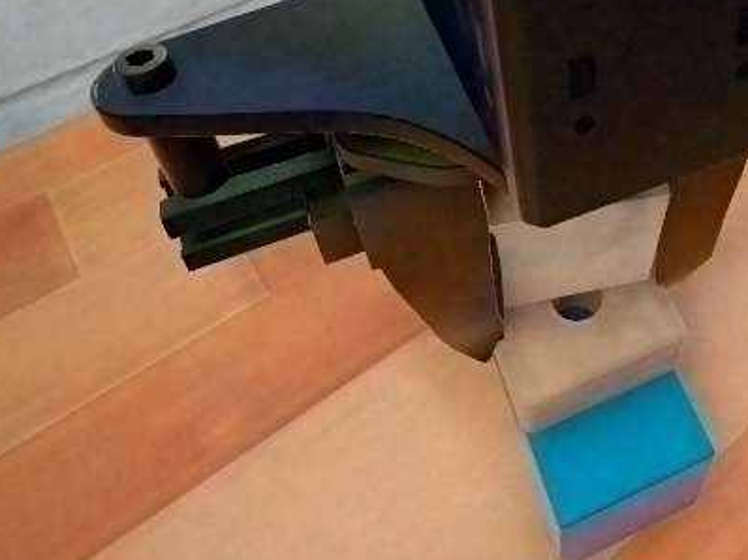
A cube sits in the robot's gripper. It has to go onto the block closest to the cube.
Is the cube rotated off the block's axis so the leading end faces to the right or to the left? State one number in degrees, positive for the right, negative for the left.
-2
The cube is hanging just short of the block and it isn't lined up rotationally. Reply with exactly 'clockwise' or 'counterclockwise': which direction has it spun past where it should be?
clockwise
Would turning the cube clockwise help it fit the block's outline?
No.
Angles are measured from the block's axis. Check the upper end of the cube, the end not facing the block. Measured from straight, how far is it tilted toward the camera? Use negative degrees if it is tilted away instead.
4°
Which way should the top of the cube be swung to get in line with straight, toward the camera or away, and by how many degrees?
Away from the camera, 4°
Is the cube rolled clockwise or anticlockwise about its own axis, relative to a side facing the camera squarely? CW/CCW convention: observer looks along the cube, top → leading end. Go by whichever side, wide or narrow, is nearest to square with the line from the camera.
Anticlockwise
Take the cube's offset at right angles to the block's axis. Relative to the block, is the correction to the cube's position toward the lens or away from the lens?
Toward the lens
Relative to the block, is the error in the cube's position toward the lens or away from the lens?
Away from the lens
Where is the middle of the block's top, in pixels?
[574, 292]
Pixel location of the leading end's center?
[547, 220]
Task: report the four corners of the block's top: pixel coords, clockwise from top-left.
[464, 253], [617, 197], [691, 333], [522, 408]
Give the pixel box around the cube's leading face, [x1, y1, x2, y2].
[454, 140, 649, 314]
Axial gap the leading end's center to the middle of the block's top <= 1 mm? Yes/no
No
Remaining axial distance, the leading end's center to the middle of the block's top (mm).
5.8 mm
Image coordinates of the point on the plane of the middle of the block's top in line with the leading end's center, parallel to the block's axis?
[548, 237]
